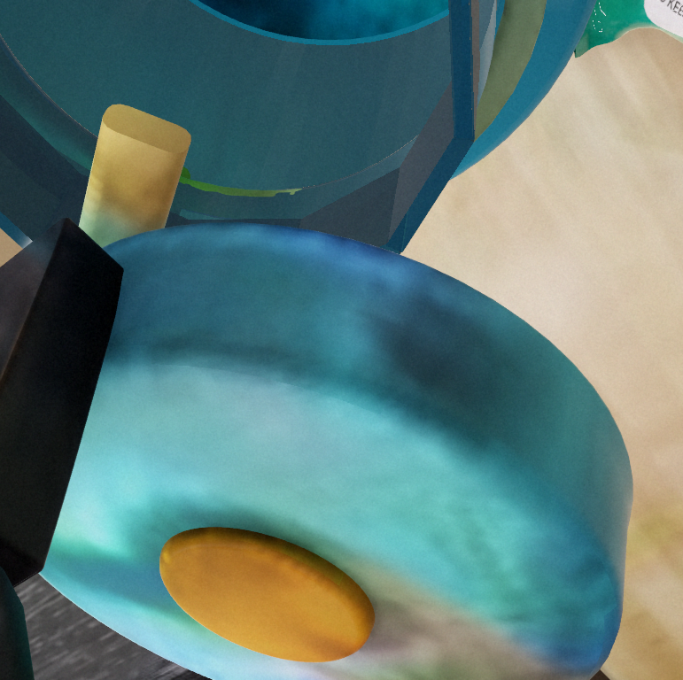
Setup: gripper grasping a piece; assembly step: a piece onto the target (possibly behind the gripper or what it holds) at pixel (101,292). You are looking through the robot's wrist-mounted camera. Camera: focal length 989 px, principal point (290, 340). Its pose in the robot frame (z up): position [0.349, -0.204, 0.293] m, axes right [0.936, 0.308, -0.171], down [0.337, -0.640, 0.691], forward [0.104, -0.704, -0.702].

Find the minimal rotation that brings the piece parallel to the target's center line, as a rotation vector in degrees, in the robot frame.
[-5, 4, 0]
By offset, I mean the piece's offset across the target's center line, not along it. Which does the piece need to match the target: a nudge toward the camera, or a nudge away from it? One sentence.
It needs a nudge toward the camera.
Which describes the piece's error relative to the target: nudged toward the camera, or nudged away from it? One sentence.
It's nudged away from the camera.
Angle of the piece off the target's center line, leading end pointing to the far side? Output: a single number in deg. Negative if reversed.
-5
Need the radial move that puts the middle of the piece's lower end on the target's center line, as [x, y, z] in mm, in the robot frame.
[-28.8, 3.6, 0.0]
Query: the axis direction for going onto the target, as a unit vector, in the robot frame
[0.00, 0.00, -1.00]
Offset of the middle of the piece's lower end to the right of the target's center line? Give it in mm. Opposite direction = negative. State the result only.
28.6
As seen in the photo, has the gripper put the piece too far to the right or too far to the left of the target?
It has put it too far to the right.
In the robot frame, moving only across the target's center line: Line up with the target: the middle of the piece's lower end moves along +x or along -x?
-x
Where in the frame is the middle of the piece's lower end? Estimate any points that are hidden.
(313, 450)
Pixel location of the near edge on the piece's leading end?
(416, 249)
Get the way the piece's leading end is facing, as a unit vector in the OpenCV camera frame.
[0.27, -0.72, 0.64]
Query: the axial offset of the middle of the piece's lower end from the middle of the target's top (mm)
8.9
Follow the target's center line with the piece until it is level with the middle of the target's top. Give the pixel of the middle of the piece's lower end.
(325, 394)
